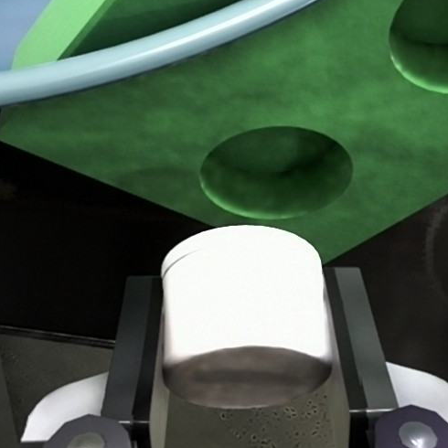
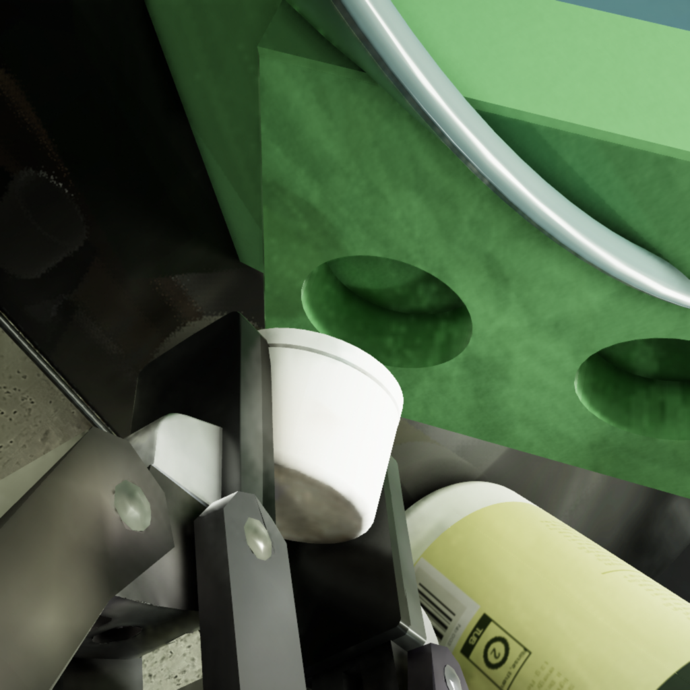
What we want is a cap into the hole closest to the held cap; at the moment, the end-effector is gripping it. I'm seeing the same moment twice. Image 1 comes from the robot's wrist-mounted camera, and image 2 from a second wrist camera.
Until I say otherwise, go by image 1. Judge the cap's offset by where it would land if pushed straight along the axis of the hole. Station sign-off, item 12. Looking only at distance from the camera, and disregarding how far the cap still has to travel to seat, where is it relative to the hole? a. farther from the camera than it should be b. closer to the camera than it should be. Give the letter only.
a
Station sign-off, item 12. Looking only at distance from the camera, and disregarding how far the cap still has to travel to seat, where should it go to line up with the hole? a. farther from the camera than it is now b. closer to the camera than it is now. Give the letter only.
b
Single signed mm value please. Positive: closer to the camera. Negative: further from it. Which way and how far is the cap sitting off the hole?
-3
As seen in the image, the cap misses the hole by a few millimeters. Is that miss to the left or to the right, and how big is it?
To the left, 8 mm
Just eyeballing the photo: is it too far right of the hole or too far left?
It's too far left.
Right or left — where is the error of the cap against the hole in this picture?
Left
